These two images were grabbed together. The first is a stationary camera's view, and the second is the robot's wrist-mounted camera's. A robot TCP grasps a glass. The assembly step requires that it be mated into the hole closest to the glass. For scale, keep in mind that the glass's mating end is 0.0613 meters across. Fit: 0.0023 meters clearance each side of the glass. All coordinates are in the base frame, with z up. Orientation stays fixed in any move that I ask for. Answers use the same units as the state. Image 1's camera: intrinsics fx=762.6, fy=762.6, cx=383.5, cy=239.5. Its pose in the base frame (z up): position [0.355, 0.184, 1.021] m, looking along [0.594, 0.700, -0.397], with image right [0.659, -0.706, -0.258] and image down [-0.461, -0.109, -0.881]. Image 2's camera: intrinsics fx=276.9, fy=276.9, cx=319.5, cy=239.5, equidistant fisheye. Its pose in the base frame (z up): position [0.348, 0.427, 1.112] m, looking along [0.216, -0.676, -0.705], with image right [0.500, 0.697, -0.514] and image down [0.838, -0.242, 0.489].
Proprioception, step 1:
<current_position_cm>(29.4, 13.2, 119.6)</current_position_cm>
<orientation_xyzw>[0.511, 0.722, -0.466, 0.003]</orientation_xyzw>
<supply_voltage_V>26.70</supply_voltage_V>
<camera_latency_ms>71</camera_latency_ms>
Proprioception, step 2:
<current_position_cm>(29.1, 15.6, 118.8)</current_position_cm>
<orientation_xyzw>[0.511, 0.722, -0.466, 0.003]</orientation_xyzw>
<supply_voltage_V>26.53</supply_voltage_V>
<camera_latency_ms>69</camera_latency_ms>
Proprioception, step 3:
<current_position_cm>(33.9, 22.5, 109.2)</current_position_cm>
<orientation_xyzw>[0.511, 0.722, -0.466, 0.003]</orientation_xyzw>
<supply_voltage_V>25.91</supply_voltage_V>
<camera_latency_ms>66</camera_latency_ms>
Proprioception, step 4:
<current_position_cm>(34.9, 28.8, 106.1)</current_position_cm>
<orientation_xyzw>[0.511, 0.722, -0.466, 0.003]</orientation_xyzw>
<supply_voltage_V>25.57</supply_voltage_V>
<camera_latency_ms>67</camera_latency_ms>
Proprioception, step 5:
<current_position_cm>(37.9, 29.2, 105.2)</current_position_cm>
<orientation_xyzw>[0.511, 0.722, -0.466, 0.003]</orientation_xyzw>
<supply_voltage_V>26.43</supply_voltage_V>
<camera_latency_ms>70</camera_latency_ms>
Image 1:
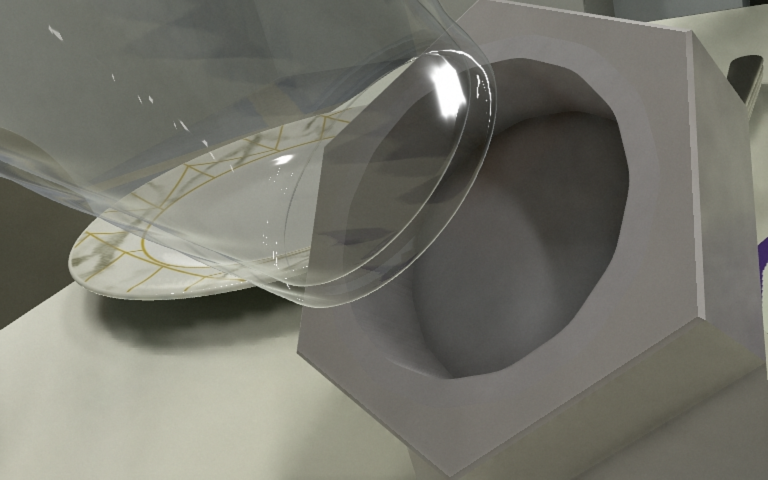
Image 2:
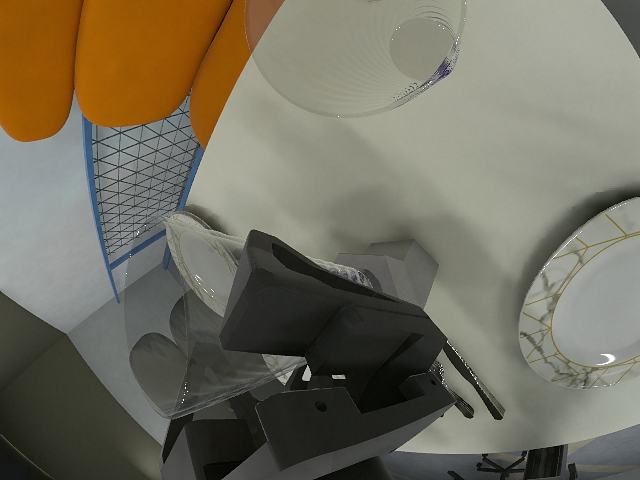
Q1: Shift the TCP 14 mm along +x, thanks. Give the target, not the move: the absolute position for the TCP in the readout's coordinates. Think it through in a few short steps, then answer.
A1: Now at (37.9, 29.2, 105.2)
Move by (1.4, 0.0, 0.0)
x: 37.9 + 1.4 = 39.3
y: 29.2 + 0.0 = 29.2
z: 105.2 + 0.0 = 105.2
Final answer: (39.3, 29.2, 105.2)
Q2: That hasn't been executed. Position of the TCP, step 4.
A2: (34.9, 28.8, 106.1)
